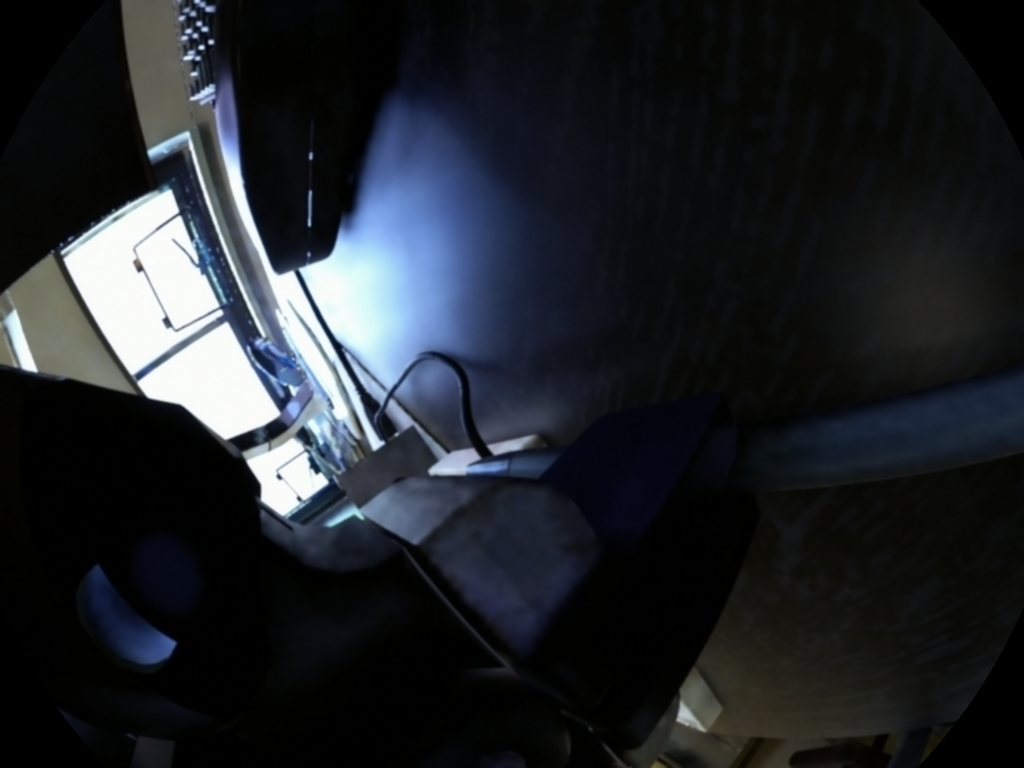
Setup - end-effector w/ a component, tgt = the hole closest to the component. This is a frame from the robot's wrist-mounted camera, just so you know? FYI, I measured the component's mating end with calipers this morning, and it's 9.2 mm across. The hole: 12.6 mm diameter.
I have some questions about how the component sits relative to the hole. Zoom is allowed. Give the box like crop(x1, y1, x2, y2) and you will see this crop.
crop(290, 280, 560, 550)
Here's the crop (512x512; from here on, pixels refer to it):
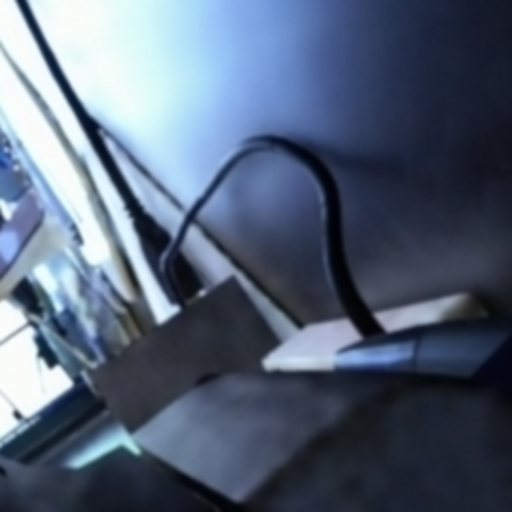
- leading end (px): (345, 362)
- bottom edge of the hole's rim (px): (212, 412)
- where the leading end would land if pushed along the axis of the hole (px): (212, 391)
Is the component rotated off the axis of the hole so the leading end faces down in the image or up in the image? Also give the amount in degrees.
3 deg up
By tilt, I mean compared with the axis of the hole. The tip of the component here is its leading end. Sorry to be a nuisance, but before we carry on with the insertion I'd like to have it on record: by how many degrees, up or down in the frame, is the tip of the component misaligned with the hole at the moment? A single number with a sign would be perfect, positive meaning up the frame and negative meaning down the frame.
+3°
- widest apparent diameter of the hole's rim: 40 px
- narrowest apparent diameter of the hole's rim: 38 px
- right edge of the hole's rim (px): (232, 394)
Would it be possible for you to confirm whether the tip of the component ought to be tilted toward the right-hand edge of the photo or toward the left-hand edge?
It ought to be tilted toward the right-hand edge.
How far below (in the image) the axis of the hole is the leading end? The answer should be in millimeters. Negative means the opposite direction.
-0.5
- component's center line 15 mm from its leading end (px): (412, 362)
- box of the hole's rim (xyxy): [194, 373, 232, 412]
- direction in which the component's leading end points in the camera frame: [-0.60, 0.19, 0.78]
